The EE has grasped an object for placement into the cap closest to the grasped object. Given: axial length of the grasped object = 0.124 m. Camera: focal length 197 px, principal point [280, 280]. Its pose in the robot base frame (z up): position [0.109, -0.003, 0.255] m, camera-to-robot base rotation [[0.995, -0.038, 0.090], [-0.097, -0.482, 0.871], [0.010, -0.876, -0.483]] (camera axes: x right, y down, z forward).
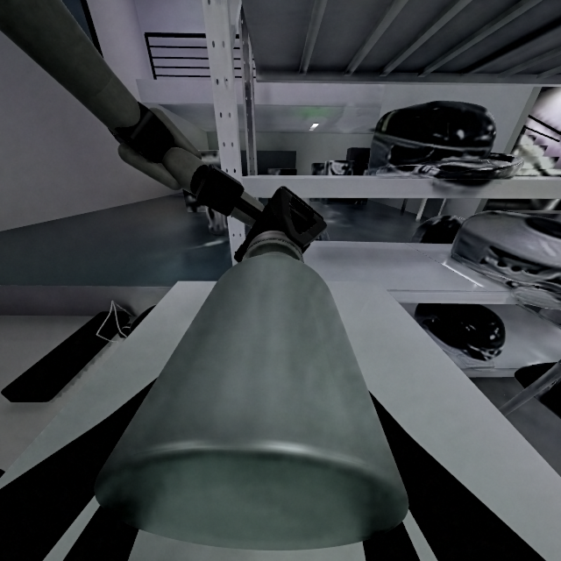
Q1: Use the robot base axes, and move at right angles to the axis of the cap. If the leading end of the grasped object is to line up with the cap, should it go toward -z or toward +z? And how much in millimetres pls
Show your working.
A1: Move to the right ≈ -2.6 mm, along [0.99, -0.12, -0.10]
Move away from the viewer ≈ -2.7 mm, along [-0.10, 0.01, -0.99]
z: -2.6 × -0.1 + -2.7 × -0.99 = 2.9 mm
Answer: +z, 2.9 mm
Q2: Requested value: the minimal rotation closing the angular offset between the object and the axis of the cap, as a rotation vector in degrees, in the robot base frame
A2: [0, 0, 0]
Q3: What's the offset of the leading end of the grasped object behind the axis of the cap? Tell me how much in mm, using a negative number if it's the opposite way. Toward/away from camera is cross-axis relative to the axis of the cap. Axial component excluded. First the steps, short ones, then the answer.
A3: Leading end at [275, 276], cap at [272, 270]
Gap along the axis ≈ 4.6 mm
Pushed straight in, it lands at [275, 274]
Its miss has a component of 2.9 px away from the viewer
Scale that way ≈ 1.11 px/mm
Offset = 2.9 / 1.11 = 2.6 mm
Answer: +2.6
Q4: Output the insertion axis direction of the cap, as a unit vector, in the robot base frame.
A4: [0.12, 0.99, 0.00]
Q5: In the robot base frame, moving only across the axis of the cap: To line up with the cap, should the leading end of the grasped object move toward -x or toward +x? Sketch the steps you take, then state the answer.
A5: Move to the right ≈ -2.6 mm, along [0.99, -0.12, -0.10]
Move away from the viewer ≈ -2.7 mm, along [-0.10, 0.01, -0.99]
x: -2.6 × 0.99 + -2.7 × -0.1 = -2.3 mm
Answer: -x
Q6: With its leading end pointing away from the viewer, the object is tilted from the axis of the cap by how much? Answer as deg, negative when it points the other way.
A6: 0
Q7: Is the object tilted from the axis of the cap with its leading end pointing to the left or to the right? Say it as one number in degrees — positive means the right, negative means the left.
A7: 0
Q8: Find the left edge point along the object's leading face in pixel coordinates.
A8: [248, 273]
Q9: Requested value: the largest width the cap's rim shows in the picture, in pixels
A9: 59 px
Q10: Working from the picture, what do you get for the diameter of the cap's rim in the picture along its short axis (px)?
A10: 52 px
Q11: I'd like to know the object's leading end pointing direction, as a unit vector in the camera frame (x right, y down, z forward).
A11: [0.02, -0.48, 0.88]
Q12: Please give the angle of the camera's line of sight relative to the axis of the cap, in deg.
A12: 26 deg
